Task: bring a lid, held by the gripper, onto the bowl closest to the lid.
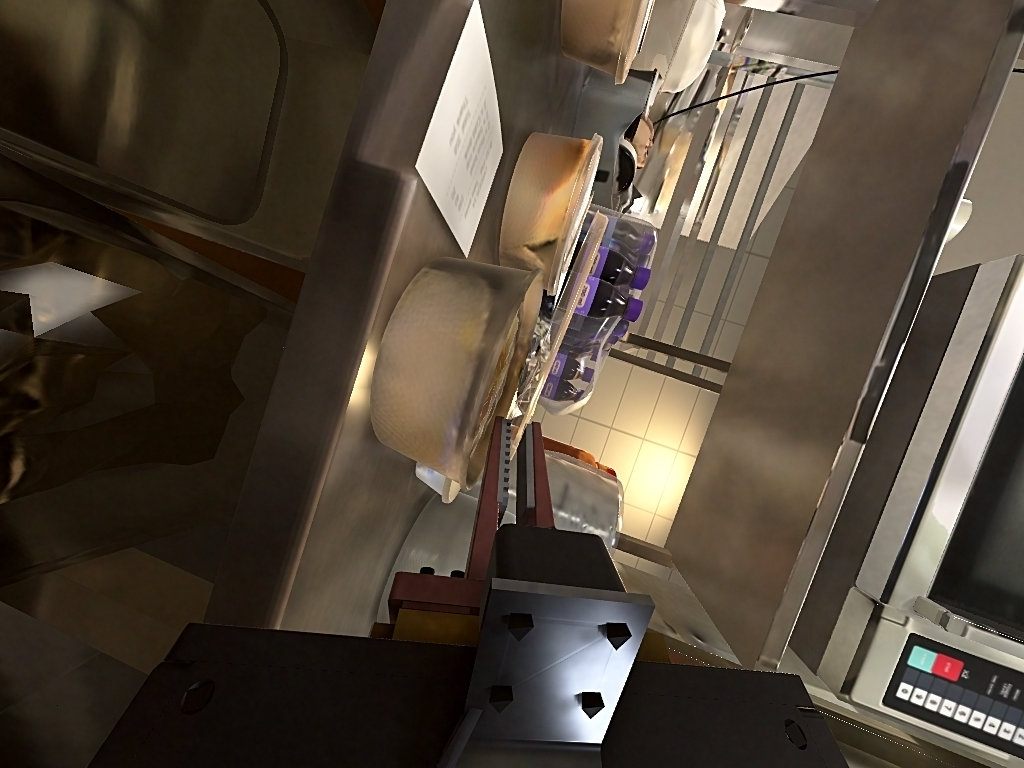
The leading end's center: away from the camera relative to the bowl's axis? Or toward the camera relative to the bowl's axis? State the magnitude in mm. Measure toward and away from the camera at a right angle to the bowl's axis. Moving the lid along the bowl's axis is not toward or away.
Unclear from this view: somewhere between 18 mm toward and 3 mm away. A closer look or another angle would help.

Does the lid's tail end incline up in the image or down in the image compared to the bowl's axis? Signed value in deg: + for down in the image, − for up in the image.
3

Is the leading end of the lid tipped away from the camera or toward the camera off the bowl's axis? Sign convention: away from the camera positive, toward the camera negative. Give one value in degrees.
-1

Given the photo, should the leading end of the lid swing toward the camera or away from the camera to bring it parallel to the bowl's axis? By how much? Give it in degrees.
away, 1°

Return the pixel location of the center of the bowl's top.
(509, 382)

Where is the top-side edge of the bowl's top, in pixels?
(544, 274)

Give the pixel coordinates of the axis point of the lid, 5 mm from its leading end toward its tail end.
(554, 346)

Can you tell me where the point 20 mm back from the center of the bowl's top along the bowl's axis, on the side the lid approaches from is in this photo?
(538, 392)

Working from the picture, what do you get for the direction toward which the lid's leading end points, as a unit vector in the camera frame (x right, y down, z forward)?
[-0.93, -0.37, 0.08]

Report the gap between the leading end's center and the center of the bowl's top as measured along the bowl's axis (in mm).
15 mm

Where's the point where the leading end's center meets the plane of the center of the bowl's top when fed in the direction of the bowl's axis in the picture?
(522, 335)

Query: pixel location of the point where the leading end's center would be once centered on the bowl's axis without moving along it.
(531, 390)
